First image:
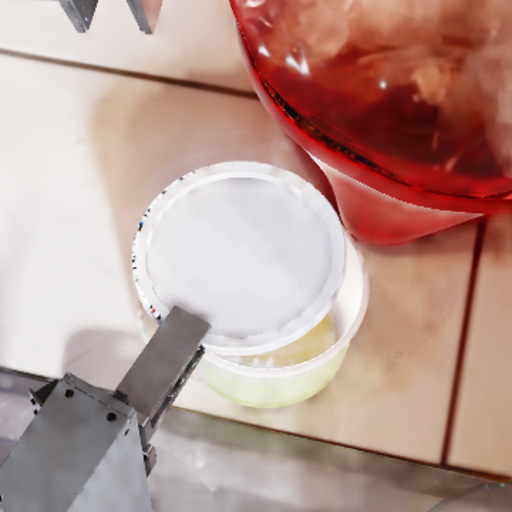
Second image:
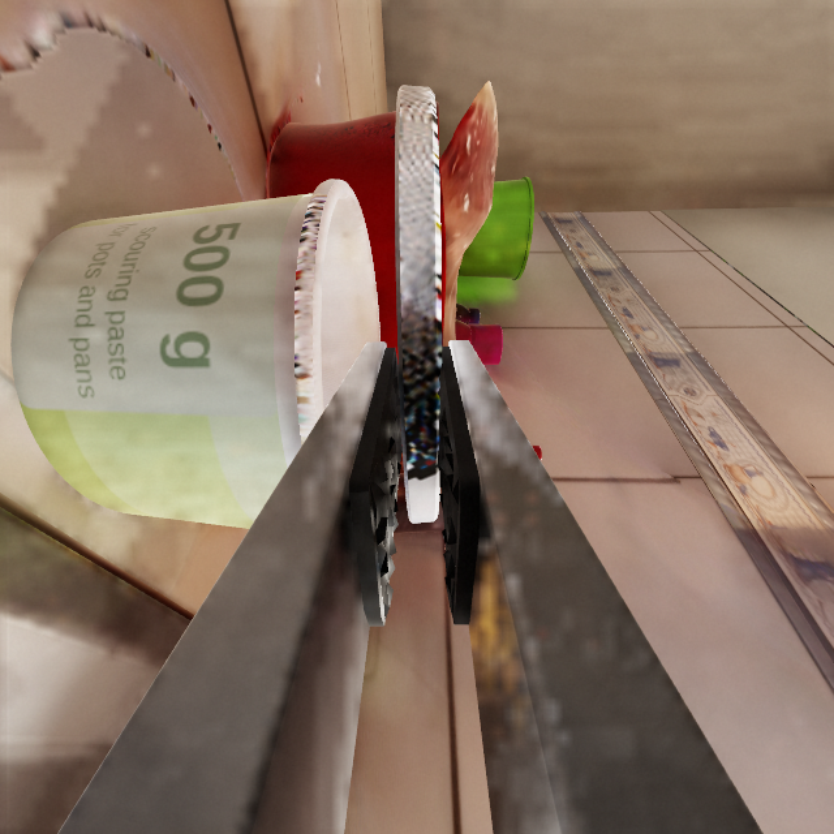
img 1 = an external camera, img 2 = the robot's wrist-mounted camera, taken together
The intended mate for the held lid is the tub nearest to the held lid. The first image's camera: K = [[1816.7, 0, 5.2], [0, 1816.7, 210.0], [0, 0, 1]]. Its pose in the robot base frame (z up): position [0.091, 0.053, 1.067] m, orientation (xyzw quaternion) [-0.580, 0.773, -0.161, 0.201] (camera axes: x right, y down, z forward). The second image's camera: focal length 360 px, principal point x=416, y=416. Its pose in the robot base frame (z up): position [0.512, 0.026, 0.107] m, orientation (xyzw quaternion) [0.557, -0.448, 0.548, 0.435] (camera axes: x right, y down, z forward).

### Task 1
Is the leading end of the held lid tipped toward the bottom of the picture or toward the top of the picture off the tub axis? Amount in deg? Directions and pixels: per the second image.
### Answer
1° down

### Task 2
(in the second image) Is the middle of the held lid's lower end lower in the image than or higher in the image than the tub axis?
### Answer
Higher

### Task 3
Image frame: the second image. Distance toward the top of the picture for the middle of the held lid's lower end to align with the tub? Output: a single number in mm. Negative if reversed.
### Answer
-15

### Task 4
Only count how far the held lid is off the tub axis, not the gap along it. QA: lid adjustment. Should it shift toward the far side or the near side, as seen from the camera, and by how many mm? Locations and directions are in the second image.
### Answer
Far side, 7 mm

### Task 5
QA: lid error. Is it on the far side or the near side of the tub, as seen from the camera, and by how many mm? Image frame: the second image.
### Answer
Near side, 7 mm
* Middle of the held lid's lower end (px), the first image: x=238, y=258
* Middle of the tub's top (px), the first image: x=264, y=282
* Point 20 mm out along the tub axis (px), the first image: x=264, y=267
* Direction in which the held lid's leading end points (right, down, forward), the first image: [0.13, 0.49, 0.86]
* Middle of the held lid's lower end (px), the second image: x=409, y=332
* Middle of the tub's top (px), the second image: x=364, y=376
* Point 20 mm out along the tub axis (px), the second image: x=418, y=376
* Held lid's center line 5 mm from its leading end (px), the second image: x=424, y=332
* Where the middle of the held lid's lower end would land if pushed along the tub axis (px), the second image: x=360, y=333
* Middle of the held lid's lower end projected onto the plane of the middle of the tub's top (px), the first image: x=239, y=271

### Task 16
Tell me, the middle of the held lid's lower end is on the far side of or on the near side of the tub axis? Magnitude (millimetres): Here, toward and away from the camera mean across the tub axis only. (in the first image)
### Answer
7 mm to the far side

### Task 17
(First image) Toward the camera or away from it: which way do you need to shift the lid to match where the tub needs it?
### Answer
Toward
